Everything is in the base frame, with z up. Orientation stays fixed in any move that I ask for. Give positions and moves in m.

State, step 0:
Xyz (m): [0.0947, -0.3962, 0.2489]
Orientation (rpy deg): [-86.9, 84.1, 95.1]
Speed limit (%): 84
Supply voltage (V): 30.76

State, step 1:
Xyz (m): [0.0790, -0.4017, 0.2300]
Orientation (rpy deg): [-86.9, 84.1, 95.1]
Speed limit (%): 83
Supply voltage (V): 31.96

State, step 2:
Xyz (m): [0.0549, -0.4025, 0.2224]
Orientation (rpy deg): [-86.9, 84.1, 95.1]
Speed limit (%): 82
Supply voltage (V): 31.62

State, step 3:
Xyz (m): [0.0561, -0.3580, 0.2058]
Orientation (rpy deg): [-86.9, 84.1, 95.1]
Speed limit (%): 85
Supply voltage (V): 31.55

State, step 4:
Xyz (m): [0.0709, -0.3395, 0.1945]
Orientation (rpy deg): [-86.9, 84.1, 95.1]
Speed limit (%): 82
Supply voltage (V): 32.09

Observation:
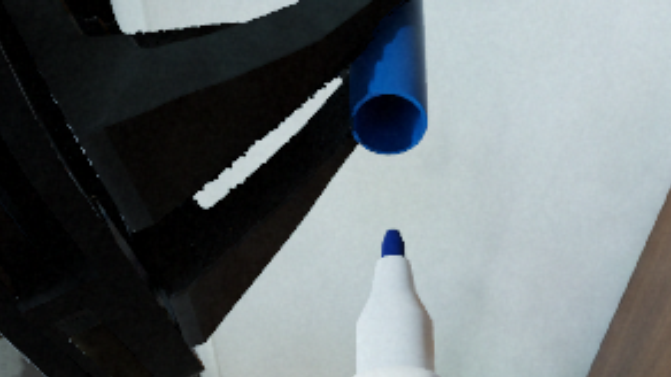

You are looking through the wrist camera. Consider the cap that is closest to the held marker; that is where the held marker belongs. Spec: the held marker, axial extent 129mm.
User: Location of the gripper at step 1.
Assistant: [0.0790, -0.4017, 0.2300]
